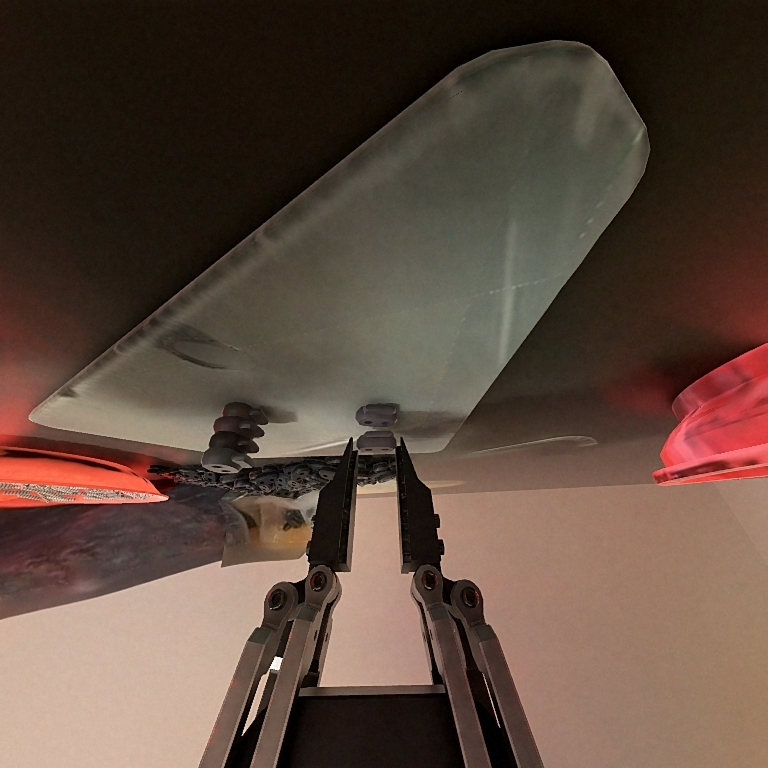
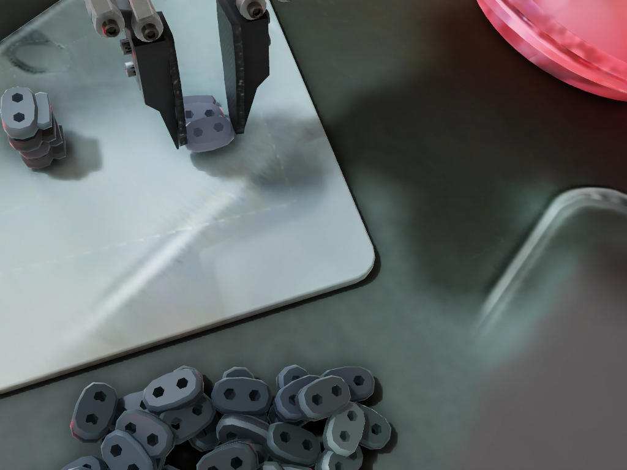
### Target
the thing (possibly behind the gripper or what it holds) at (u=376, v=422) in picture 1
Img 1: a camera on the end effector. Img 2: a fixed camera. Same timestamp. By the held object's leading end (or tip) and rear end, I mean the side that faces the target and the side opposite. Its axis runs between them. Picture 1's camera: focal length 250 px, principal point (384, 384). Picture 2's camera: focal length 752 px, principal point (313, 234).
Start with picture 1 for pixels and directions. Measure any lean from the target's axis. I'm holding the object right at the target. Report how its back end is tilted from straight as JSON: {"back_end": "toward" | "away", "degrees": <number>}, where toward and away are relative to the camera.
{"back_end": "away", "degrees": 2}
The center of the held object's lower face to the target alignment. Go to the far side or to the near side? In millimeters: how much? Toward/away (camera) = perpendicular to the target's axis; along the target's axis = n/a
Near side, 14.3 mm
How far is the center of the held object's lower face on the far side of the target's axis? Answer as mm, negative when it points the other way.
+14.3
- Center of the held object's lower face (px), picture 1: (376, 436)
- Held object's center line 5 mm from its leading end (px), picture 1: (376, 445)
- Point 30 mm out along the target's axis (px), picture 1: (377, 484)
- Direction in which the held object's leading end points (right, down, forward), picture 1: [-0.01, -0.88, 0.47]
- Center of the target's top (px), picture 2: (199, 113)
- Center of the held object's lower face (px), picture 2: (207, 138)
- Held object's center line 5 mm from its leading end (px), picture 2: (208, 132)
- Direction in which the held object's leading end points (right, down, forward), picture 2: [-0.15, 0.37, 0.92]
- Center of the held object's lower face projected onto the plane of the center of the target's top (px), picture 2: (207, 141)
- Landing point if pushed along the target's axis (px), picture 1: (376, 432)
